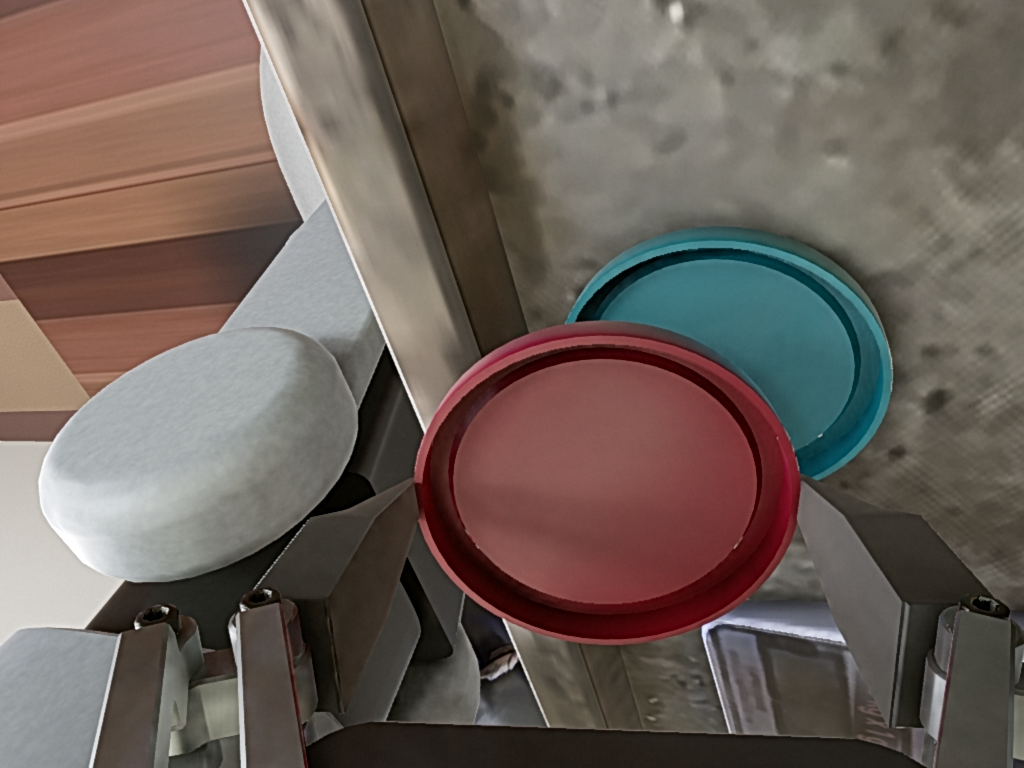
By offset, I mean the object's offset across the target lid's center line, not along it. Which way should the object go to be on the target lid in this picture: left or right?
right

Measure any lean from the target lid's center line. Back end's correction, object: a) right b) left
b

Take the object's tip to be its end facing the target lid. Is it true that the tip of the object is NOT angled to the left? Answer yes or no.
no

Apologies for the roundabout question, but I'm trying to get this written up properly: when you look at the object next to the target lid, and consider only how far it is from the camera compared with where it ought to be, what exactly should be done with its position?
Move it closer to the camera

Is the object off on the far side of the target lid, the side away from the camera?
Yes

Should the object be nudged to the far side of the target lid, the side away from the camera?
No

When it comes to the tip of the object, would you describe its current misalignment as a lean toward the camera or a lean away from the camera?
Away

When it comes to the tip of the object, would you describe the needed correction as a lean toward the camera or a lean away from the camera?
Toward
